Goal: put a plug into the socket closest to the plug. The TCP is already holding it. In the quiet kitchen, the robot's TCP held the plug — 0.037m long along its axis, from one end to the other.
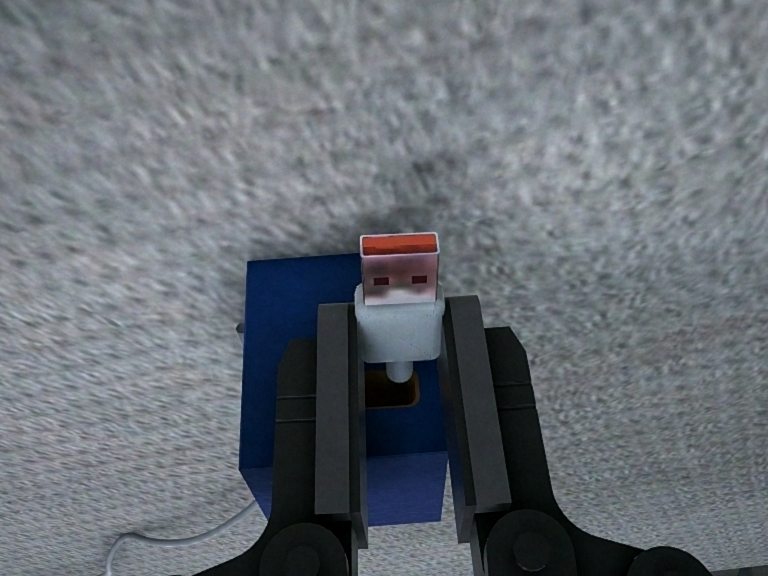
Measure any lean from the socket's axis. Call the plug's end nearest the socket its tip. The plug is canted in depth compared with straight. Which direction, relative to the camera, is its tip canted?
Toward the camera
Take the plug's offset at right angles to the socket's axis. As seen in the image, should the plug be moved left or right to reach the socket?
Left
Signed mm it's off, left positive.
-5 mm
